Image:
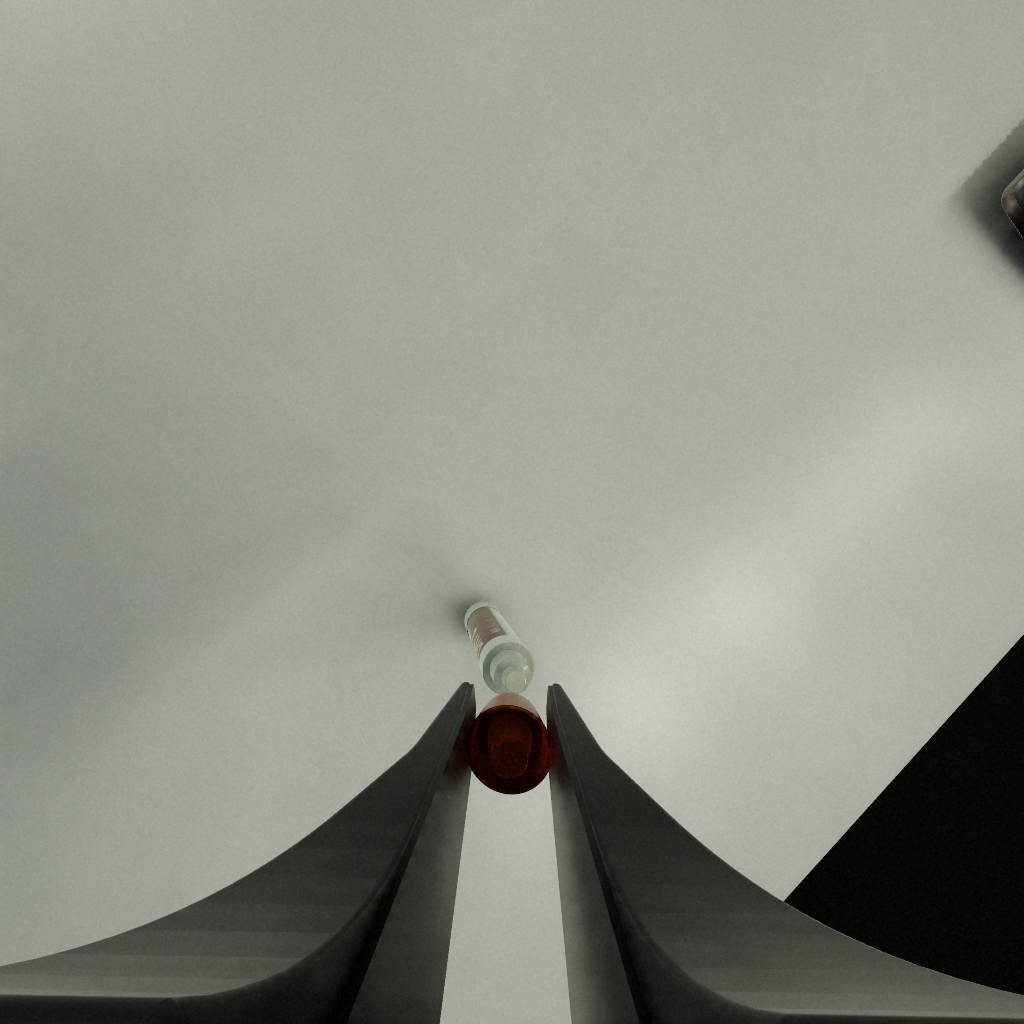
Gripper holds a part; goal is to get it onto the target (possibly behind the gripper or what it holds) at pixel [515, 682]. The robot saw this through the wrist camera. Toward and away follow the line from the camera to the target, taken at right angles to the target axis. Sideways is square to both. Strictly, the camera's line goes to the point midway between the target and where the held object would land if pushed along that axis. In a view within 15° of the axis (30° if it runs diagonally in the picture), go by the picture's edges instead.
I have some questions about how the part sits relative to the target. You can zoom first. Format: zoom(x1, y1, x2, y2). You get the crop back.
zoom(450, 610, 580, 740)
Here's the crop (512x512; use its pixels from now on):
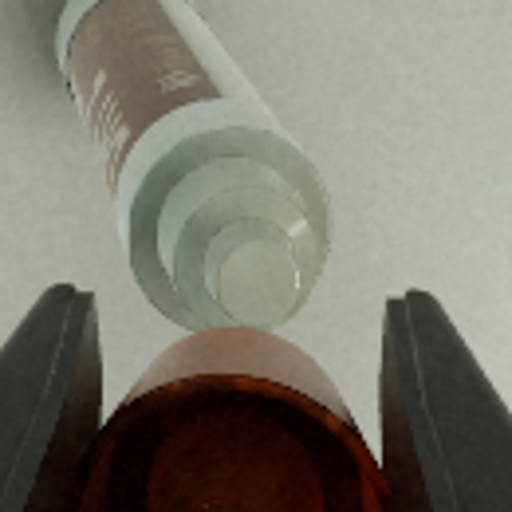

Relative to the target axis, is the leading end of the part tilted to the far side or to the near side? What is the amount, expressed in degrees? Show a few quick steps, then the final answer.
Leading end at [239, 442]
10 mm back along its center line: [227, 492]
If it were straight, that would be at [269, 500]
The difference has a component of 27.6 px to the near side
At about 16.41 px/mm, that's 27.6 / 16.41 = 1.7 mm
Its rear end leans asin(1.7 / 10) = 10° that way, so its leading end points to the far side
Final answer: Far side, 10°

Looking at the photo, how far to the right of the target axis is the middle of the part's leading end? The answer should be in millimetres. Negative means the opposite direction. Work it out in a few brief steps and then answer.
Leading end at [239, 442], target at [258, 285]
Gap along the axis ≈ 24.0 mm
Pushed straight on, it lands at [183, 331]
Its miss has a component of 88.4 px left
Scale that way ≈ 13.64 px/mm
Offset = 88.4 / 13.64 = 6.5 mm
Final answer: -6.5

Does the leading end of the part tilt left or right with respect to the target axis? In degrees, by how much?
Right, 11°

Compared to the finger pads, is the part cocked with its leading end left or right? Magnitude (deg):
Right, 3°
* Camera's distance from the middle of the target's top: 17.6 cm
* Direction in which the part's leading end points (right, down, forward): [0.07, 0.07, 1.00]
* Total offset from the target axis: 6.5 mm
